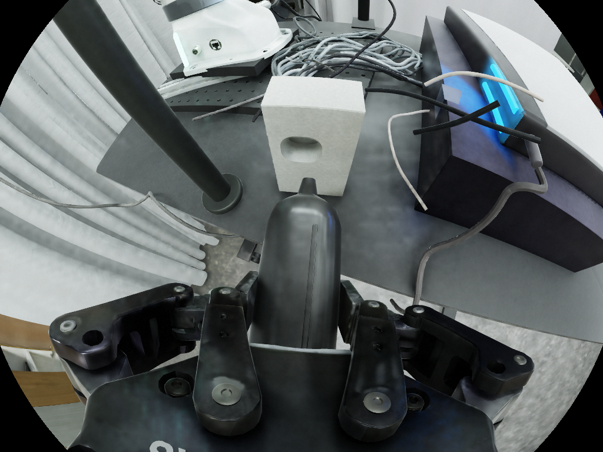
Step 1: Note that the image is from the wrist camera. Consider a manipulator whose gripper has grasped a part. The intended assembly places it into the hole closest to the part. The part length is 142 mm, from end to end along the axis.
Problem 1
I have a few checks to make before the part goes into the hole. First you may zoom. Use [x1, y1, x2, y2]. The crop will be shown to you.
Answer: [200, 120, 460, 380]
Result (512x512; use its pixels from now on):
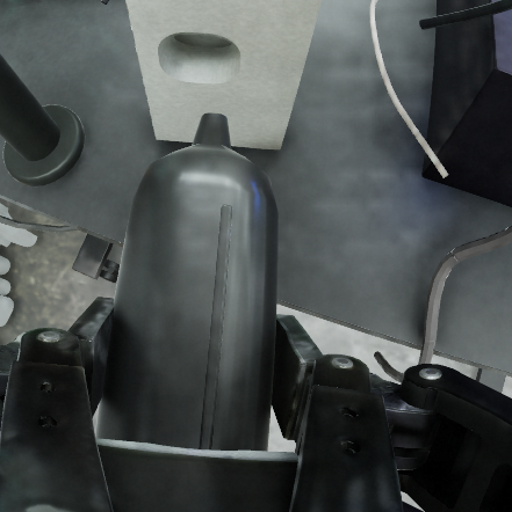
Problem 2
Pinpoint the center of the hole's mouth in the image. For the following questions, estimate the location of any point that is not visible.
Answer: (199, 59)
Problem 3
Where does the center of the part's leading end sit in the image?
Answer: (214, 120)
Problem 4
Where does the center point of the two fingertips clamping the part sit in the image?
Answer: (192, 336)
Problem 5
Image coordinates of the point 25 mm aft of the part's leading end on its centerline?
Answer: (208, 183)
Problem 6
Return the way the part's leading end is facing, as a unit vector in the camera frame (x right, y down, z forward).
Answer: [0.09, -0.91, 0.39]
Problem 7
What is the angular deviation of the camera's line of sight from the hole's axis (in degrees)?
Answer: 50.3°
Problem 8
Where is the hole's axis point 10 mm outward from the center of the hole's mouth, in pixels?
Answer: (196, 79)
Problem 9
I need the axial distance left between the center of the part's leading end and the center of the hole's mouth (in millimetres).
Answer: 29.0 mm
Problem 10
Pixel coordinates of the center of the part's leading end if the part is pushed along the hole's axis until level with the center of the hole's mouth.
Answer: (221, 58)
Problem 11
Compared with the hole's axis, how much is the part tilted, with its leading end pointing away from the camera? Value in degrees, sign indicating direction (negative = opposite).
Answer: 2.8
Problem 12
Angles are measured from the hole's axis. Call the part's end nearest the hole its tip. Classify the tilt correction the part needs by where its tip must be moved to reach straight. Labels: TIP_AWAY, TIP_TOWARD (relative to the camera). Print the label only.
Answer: TIP_TOWARD
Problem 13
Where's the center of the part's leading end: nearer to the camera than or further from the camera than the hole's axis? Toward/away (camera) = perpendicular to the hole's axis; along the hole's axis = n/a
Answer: Nearer
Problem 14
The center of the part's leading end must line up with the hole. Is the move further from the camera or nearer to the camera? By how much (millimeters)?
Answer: Further, 2.6 mm
